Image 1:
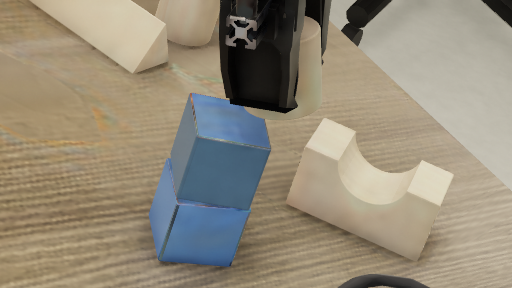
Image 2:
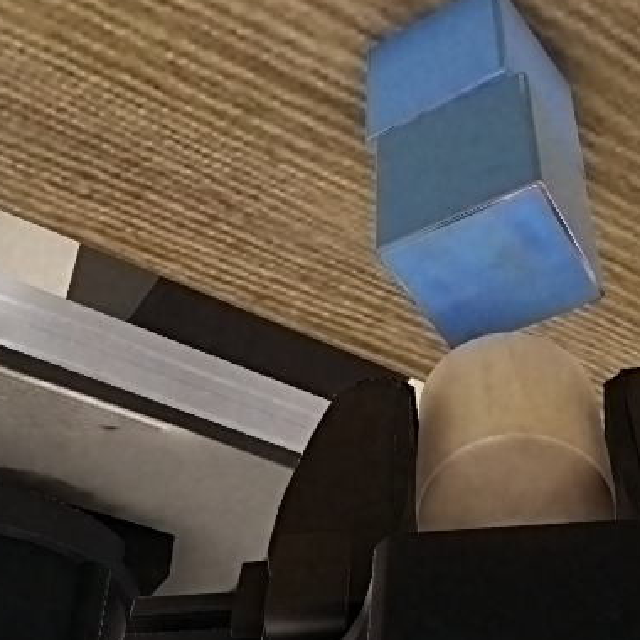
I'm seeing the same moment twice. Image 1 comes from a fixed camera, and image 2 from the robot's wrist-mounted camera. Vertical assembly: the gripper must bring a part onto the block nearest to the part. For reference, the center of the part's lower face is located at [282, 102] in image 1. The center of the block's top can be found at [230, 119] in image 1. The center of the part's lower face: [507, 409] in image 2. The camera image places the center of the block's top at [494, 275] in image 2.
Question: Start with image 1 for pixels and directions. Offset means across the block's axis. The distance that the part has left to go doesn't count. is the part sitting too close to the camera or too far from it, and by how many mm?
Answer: too close to the camera, 1.3 mm

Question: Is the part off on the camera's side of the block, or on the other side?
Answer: the camera's side

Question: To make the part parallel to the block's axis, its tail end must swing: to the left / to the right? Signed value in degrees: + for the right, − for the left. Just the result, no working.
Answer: 20

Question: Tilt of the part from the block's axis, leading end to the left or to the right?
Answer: Right

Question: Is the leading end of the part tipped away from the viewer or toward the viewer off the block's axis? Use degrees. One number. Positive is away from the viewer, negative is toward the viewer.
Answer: -1

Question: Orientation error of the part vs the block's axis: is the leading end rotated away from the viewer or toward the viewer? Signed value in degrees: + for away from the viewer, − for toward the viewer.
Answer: -1

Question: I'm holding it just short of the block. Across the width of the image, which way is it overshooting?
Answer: To the right.

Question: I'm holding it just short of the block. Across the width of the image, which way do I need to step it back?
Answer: To the left.

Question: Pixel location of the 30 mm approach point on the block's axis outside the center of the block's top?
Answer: [253, 53]

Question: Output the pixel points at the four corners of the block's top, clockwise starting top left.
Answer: [189, 91], [262, 105], [272, 149], [195, 135]

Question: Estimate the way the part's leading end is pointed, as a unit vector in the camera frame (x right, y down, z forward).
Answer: [0.05, 0.88, 0.48]

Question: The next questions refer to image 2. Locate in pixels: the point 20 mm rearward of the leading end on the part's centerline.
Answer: [513, 480]

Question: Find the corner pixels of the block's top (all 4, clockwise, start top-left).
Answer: [370, 251], [540, 181], [612, 297], [454, 356]

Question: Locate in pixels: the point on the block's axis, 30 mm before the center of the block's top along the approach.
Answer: [508, 420]

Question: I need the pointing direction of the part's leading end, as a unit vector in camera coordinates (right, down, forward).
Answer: [-0.01, -0.45, 0.89]

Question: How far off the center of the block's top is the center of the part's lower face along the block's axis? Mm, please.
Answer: 15.4 mm

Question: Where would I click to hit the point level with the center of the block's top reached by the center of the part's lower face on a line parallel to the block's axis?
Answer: [501, 339]

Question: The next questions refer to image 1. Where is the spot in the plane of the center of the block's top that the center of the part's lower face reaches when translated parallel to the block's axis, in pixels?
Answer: [270, 136]
